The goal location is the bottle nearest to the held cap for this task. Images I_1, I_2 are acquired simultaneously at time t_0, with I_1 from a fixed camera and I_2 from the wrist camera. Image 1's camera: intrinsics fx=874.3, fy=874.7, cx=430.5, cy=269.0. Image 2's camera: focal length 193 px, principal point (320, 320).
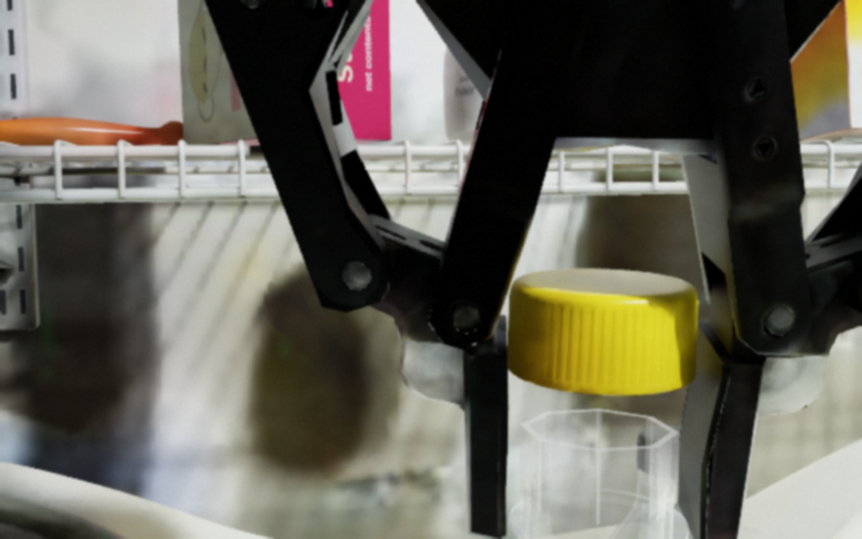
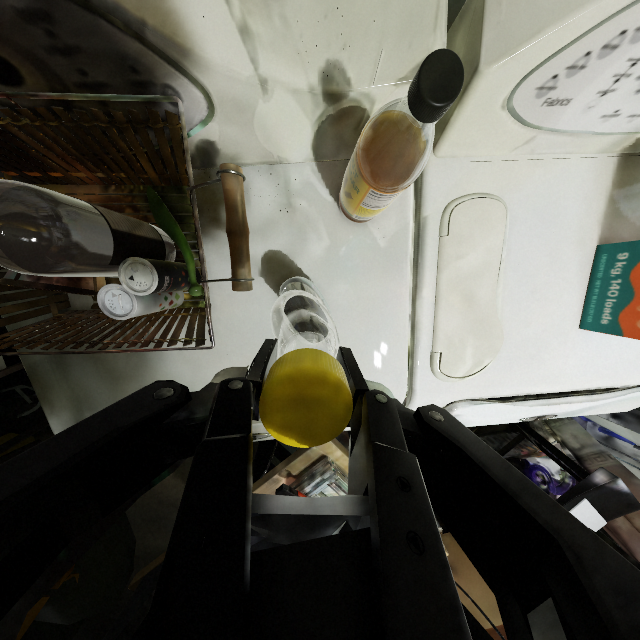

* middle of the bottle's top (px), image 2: (306, 374)
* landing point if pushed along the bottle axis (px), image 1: (598, 426)
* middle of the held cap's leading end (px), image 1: (599, 369)
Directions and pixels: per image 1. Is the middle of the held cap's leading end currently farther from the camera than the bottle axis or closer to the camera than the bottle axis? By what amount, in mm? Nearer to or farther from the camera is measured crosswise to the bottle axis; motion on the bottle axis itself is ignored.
0.8 mm farther
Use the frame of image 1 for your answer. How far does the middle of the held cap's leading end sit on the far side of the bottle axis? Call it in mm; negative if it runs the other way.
0.8
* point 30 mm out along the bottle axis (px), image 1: (600, 269)
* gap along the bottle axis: 11.1 mm
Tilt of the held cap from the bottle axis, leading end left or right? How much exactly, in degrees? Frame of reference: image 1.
1.2° left
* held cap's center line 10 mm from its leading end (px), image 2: (306, 399)
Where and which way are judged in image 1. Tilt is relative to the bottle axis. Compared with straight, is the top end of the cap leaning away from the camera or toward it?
Toward
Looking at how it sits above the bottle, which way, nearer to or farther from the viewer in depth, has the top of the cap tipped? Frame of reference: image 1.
Toward the viewer
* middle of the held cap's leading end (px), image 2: (306, 384)
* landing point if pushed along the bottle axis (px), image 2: (307, 372)
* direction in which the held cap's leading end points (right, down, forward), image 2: [-0.06, -0.26, 0.96]
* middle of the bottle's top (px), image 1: (598, 427)
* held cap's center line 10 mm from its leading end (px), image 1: (601, 317)
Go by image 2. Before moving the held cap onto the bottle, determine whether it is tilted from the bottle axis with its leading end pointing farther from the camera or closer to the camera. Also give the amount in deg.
3.6° closer
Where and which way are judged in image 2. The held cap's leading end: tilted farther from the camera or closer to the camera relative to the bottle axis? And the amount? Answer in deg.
3.6° closer
